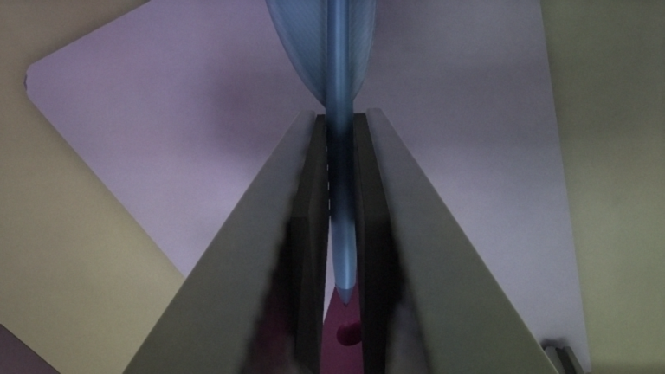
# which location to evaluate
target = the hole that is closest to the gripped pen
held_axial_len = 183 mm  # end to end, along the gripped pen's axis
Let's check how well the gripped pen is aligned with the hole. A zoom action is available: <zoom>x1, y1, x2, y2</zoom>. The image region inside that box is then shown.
<zoom>250, 220, 400, 370</zoom>
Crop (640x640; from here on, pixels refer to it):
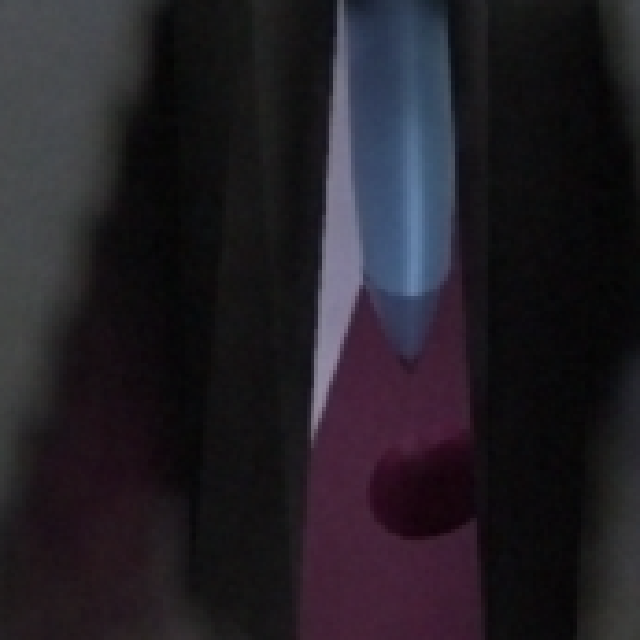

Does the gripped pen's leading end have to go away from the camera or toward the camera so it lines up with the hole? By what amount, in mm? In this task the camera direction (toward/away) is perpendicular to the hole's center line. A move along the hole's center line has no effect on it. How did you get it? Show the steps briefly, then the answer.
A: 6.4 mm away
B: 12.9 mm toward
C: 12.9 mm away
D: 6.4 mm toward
Leading end at (409, 371), hole at (431, 480)
Gap along the axis ≈ 3.4 mm
Pushed straight in, it lands at (423, 403)
Its miss has a component of 72.6 px away from the camera
Scale that way ≈ 11.43 px/mm
Offset = 72.6 / 11.43 = 6.4 mm
Answer: D

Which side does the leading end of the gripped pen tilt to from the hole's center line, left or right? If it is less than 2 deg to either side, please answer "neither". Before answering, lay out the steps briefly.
Leading end at (409, 371)
20 mm back along its center line: (397, 130)
If it were straight, that would be at (316, 161)
The difference has a component of 86.7 px right
At about 15.6 px/mm, that's 86.7 / 15.6 = 5.6 mm
Its tail end leans asin(5.6 / 20) = 16° that way, so its leading end points left
Answer: Left
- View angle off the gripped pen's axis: 48 deg
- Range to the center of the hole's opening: 11.3 cm
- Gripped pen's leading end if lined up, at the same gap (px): (416, 448)
